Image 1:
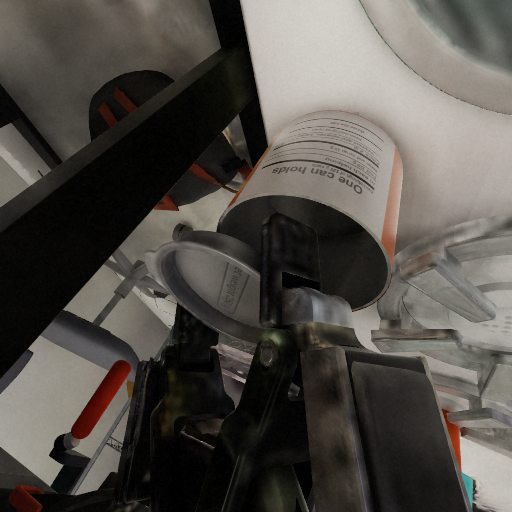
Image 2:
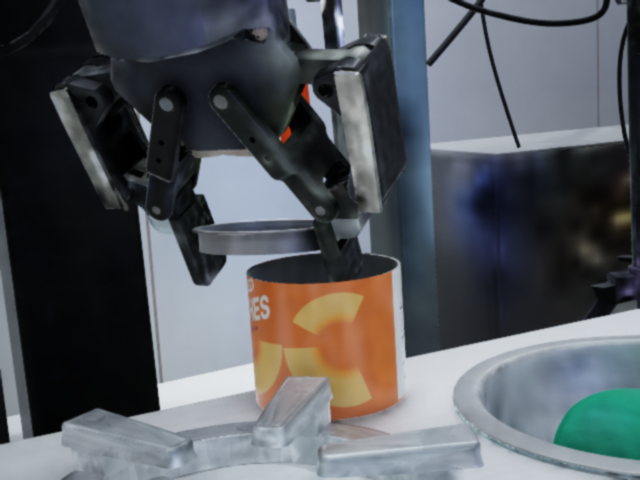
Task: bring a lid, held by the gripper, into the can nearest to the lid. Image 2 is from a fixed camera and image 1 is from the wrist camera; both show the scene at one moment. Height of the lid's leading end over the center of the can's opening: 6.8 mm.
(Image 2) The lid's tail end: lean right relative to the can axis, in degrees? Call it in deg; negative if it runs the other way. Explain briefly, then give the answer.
Leading end at (269, 247)
10 mm back along its center line: (268, 224)
If it were straight, that would be at (267, 224)
The difference has a component of 0.5 px right
At about 2.31 px/mm, that's 0.5 / 2.31 = 0.2 mm
Its tail end leans asin(0.2 / 10) = 1° that way, so its leading end points left
Answer: 1

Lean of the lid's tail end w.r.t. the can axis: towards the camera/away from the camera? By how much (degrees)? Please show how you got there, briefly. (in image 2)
If it were straight, the lid would be seen about 80° from end-on
It's seen about 84° from end-on
Its tail end leans 84 - 80 = 4° away from the camera, so its leading end points towards the camera
Answer: Away, 4 deg

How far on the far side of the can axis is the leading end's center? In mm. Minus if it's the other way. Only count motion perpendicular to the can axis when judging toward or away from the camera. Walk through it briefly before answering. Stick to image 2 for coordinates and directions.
Image 2: leading end at (269, 247), can at (323, 267)
Image 1: leading end at (233, 285), can at (295, 264)
Let g be the gap along the axis, d the offset away from image 2's camera, and s the offset to the right in image 2
s ≈ -22.5 mm
In image 2 it looks 10.3 mm out along the axis: 0.98 g + 0.2 d + 0.01 s = 10.3
In image 1 it looks -21.2 mm across the axis (right is positive): -1.0 d + 0.09 s = -21.2
Solving: g = 6.8 mm, d = 19.2 mm
Answer: 19.2
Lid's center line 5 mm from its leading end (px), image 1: (227, 294)
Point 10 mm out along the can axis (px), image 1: (287, 285)
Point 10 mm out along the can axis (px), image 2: (321, 244)
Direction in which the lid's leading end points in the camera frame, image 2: [0.04, 0.99, 0.09]
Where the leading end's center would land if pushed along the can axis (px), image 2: (270, 262)
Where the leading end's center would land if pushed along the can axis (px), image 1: (239, 273)

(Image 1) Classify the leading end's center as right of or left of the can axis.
Left

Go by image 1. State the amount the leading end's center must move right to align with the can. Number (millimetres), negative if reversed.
18.7
